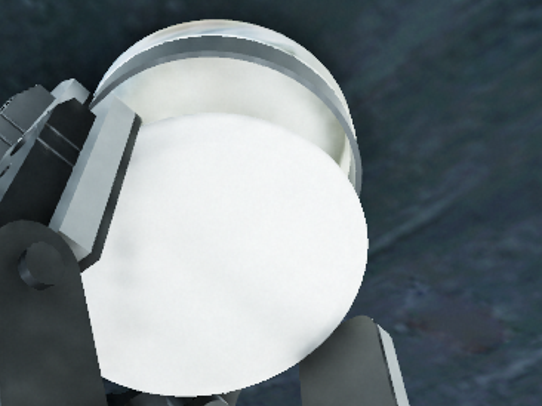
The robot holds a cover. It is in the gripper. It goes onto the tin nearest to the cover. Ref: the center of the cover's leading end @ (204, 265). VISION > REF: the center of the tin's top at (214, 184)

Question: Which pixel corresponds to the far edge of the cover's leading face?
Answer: (194, 388)

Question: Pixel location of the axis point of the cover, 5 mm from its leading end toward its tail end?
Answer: (206, 280)

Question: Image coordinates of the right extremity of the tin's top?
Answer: (359, 201)

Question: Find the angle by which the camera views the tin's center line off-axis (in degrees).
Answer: 38.0

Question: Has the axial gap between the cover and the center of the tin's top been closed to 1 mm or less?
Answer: no

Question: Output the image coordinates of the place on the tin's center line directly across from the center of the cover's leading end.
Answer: (206, 248)

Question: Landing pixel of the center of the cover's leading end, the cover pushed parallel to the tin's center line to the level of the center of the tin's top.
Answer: (211, 200)

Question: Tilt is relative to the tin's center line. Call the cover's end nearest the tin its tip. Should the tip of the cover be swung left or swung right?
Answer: It should be swung right.

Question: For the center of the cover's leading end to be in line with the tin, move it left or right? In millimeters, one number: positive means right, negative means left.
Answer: 0

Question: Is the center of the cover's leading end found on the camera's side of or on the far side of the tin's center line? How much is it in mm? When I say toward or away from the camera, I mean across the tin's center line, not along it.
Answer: 5 mm to the far side

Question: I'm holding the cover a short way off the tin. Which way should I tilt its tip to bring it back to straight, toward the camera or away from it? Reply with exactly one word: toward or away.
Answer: toward

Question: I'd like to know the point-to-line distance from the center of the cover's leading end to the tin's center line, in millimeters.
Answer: 5
